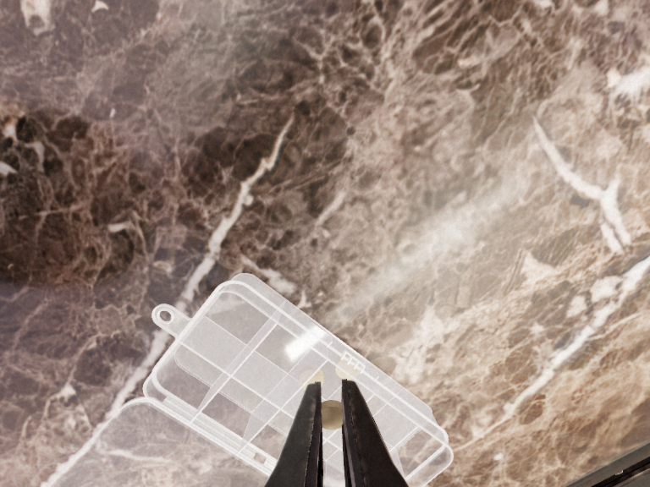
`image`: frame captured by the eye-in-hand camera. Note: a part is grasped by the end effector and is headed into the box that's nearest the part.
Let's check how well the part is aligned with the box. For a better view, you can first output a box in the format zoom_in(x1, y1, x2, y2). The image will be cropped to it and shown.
zoom_in(250, 330, 400, 480)
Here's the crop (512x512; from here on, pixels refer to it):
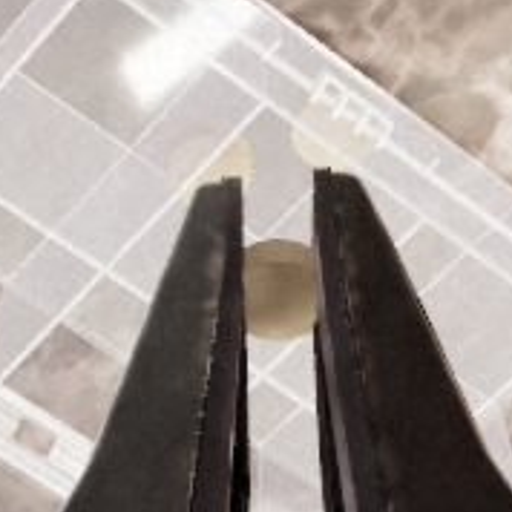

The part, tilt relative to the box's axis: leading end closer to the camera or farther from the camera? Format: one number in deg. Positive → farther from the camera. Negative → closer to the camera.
-4.8

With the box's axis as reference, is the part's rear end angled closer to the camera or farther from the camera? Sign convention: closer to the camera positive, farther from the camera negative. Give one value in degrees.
-4.8

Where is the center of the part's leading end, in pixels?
(277, 265)

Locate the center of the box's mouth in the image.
(264, 244)

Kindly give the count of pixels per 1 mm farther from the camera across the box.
6.9

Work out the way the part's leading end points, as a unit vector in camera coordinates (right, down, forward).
[0.00, -0.29, 0.96]

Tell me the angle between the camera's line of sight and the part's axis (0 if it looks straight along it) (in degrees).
52.2

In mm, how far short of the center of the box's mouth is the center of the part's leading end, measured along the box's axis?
3 mm

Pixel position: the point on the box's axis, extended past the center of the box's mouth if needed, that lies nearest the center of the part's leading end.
(264, 265)

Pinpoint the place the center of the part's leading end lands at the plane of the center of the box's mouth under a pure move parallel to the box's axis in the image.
(276, 244)
